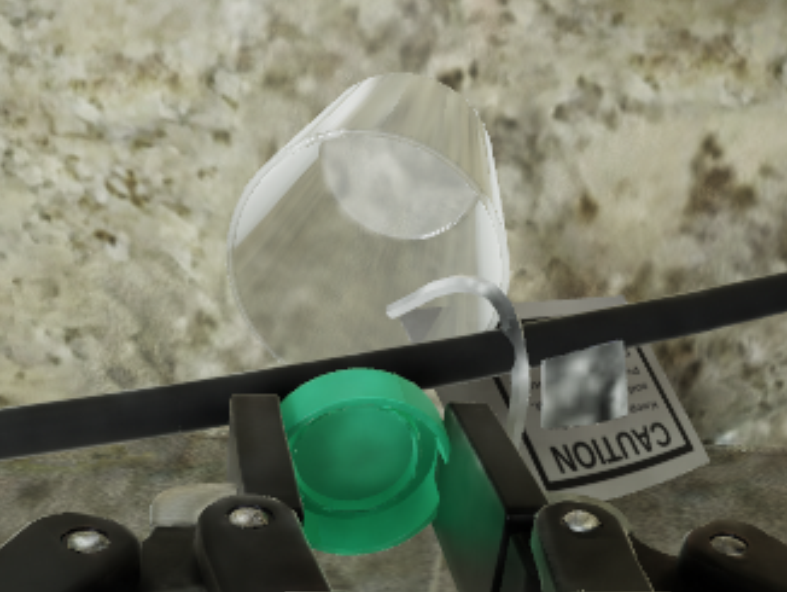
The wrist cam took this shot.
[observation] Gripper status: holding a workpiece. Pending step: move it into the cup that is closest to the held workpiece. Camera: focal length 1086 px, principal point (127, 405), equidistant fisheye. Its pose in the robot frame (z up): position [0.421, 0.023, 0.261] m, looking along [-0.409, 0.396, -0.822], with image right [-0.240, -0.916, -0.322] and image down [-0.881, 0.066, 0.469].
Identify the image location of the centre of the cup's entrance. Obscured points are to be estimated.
(365, 269)
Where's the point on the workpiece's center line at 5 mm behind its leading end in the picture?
(356, 464)
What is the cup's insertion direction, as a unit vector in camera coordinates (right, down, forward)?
[0.32, -0.47, 0.82]
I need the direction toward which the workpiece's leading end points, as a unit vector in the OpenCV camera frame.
[0.05, -0.54, 0.84]
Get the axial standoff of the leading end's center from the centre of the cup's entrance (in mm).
35.2
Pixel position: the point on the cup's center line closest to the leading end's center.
(335, 351)
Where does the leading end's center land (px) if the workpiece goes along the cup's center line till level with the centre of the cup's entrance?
(379, 352)
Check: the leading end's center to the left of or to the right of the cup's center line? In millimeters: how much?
7.2 mm right
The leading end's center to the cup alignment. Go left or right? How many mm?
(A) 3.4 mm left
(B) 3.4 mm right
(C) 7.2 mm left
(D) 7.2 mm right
C
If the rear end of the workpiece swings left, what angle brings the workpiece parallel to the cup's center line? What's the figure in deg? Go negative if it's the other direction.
+16
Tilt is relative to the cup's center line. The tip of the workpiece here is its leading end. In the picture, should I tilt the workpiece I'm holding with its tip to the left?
No
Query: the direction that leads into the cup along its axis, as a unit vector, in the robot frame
[0.00, 0.00, -1.00]
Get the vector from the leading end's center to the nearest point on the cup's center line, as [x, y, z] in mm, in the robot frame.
[16.9, 0.0, 0.0]
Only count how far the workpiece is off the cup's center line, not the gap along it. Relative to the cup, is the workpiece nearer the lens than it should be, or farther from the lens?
Farther
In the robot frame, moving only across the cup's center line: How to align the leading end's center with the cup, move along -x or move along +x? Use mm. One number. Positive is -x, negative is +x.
-16.9
